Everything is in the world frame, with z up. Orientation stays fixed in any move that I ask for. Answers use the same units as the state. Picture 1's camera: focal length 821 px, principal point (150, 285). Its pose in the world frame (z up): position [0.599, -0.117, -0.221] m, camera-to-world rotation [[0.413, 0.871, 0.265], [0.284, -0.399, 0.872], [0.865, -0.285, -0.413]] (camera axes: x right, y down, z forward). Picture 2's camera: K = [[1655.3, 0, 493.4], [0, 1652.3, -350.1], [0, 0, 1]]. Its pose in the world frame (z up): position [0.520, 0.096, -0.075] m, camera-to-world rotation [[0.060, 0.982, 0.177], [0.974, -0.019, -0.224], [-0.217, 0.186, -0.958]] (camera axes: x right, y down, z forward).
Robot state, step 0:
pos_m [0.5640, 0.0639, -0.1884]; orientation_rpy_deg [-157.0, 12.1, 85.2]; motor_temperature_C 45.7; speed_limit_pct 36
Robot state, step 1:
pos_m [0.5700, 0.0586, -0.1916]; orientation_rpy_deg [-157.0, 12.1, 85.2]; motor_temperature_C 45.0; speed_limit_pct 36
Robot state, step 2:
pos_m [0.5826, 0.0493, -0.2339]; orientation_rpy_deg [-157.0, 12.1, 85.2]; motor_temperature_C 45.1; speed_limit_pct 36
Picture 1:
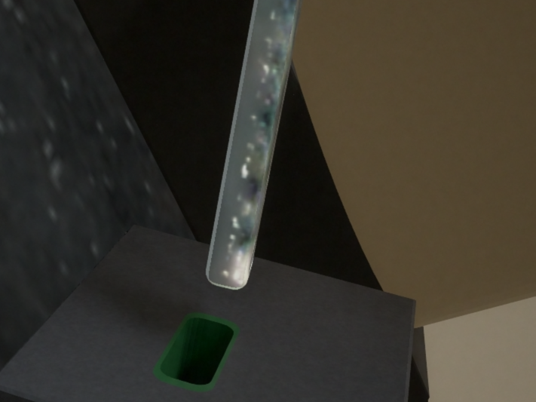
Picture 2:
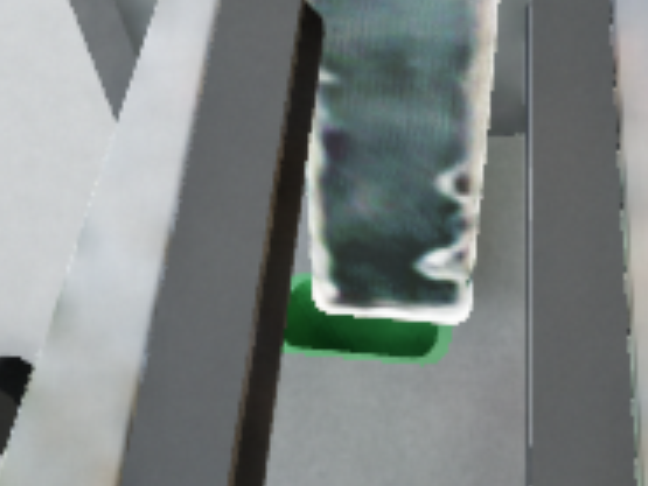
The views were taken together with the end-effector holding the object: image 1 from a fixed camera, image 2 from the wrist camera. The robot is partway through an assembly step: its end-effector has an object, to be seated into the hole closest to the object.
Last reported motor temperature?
45.1 C
